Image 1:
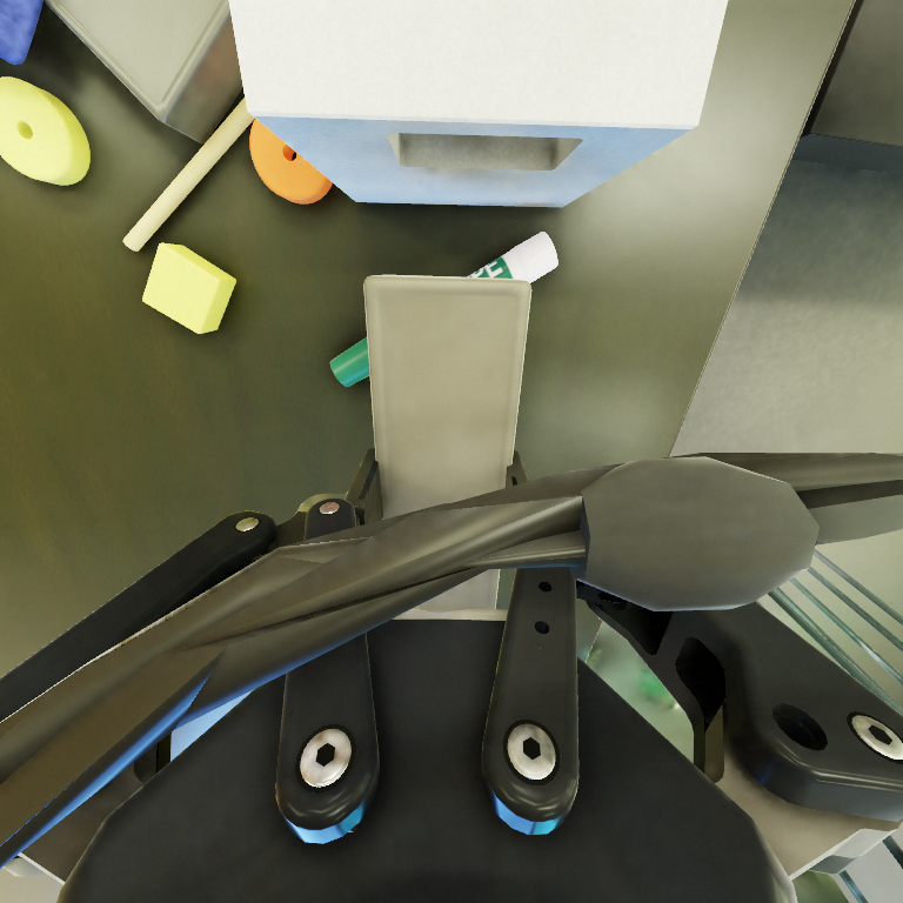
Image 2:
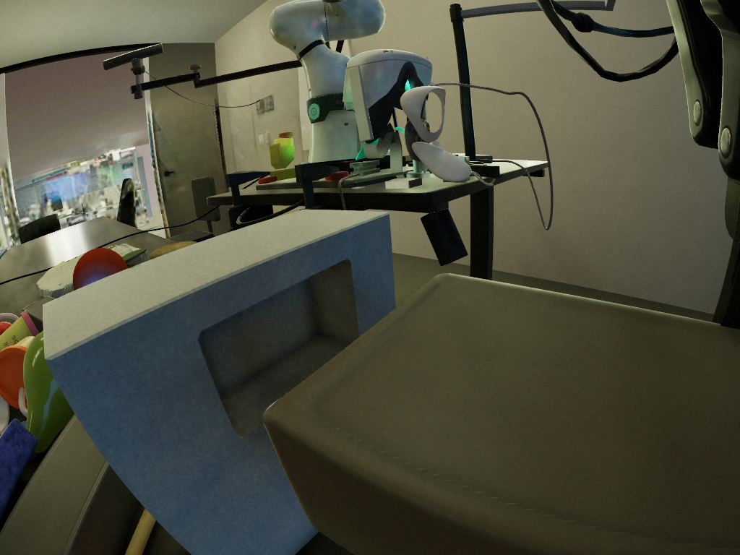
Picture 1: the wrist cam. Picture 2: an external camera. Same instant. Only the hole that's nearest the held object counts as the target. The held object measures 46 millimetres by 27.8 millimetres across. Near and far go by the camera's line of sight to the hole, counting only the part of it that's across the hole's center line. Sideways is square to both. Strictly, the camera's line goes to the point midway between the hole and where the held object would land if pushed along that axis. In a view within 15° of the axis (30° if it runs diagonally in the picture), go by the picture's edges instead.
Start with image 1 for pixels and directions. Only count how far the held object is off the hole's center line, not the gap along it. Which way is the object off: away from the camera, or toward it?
toward
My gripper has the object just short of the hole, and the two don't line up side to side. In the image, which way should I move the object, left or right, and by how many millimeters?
Right, 8.3 mm
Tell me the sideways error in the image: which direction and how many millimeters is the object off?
Left, 8.3 mm
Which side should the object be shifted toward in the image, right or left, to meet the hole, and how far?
Right, 8.3 mm
